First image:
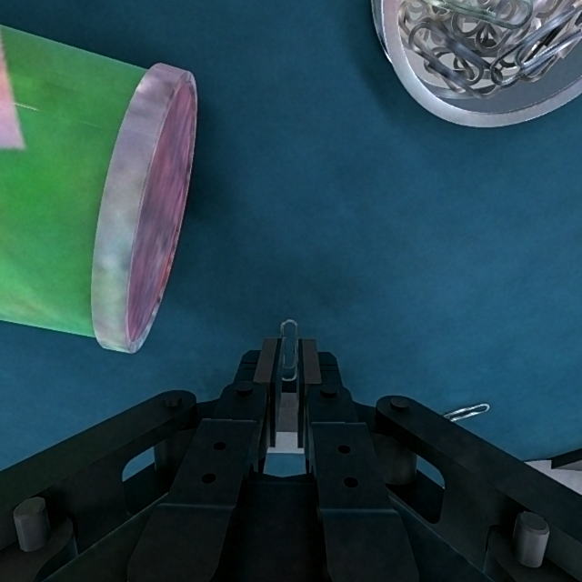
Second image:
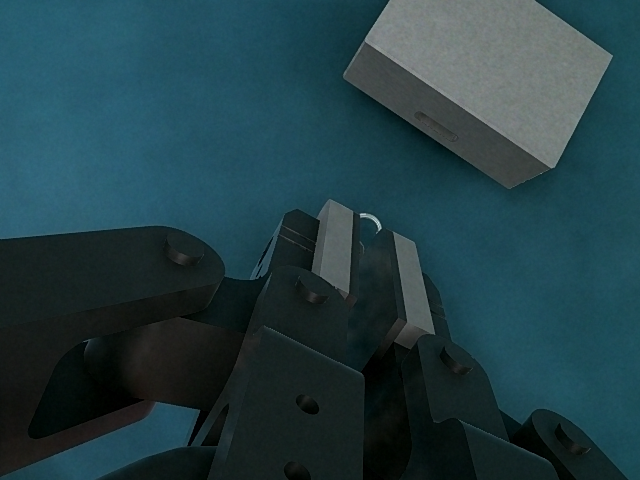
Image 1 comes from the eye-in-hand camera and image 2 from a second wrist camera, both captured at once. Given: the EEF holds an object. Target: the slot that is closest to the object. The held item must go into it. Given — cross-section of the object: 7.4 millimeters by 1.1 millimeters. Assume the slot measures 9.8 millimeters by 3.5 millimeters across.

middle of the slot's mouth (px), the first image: (277, 403)
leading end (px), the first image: (287, 380)
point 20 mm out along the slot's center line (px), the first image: (281, 384)
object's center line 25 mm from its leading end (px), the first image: (290, 326)
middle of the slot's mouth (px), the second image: (436, 126)
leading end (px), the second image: (373, 215)
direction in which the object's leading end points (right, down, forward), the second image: [0.51, -0.83, -0.22]
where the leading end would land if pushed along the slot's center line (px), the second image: (429, 121)
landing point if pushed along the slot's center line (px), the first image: (281, 404)

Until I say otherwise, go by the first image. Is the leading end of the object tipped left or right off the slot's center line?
right

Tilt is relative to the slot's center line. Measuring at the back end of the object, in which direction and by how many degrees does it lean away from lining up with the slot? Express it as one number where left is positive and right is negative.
+8.1°

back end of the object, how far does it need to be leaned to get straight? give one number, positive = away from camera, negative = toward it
-25.8°
